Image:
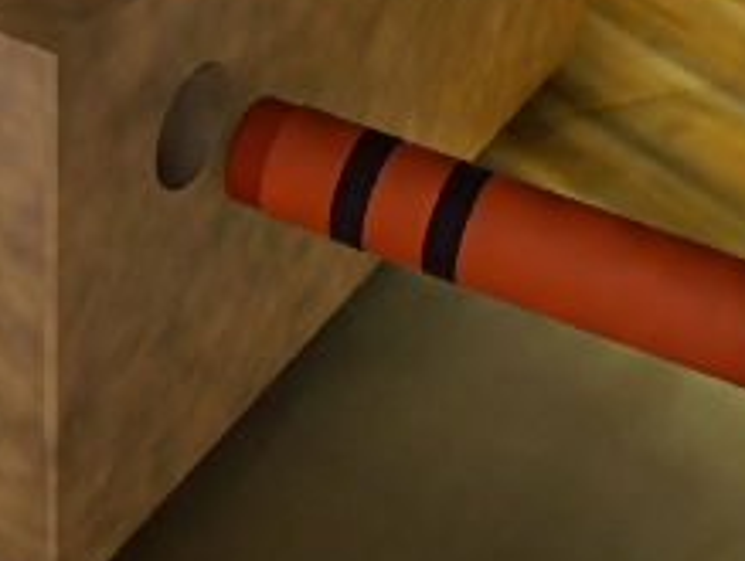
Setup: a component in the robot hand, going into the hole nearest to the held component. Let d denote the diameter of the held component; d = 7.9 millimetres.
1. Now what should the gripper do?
Tilt the component's rear end 2° down in the image and 4° toward the camera, pivoting on its leading end. Then slide it straight in.
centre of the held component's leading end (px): (245, 146)
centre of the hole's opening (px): (194, 126)
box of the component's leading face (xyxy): [219, 93, 270, 199]
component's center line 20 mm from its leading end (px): (523, 245)
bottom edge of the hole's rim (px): (168, 190)
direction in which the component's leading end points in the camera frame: [-0.93, -0.33, 0.14]
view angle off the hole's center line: 66°
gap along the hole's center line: 4 mm
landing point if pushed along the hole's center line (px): (192, 125)
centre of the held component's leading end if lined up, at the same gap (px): (247, 147)
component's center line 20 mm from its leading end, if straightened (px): (515, 253)
